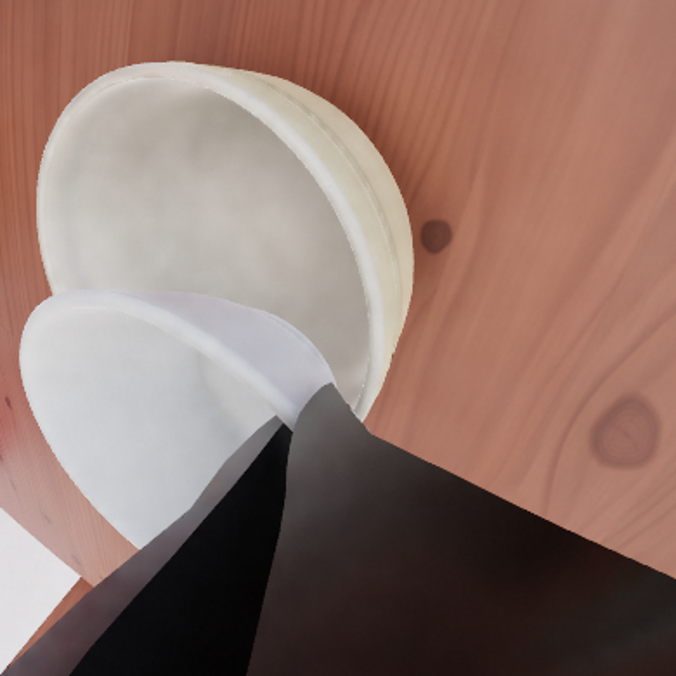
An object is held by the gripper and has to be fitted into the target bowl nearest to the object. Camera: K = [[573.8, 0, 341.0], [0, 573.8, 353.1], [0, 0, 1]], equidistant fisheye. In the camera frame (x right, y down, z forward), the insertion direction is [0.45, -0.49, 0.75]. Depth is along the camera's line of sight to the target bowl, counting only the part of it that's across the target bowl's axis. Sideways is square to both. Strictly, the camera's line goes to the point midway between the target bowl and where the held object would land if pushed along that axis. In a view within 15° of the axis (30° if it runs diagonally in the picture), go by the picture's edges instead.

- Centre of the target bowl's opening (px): x=172, y=294
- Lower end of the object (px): x=264, y=378
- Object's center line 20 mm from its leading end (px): x=218, y=430
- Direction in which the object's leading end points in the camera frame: [0.42, -0.54, 0.73]
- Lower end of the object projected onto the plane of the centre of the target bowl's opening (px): x=268, y=373

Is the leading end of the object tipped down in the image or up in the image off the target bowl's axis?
Up

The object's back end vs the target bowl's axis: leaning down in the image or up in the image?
Down

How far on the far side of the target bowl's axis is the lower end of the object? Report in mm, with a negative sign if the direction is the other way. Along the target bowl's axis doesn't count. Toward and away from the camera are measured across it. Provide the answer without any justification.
-10.7

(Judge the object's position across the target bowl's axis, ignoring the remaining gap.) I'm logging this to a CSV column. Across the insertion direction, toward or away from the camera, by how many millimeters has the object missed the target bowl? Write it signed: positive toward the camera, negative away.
10.7

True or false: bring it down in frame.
False

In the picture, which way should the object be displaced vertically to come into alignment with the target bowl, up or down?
Up
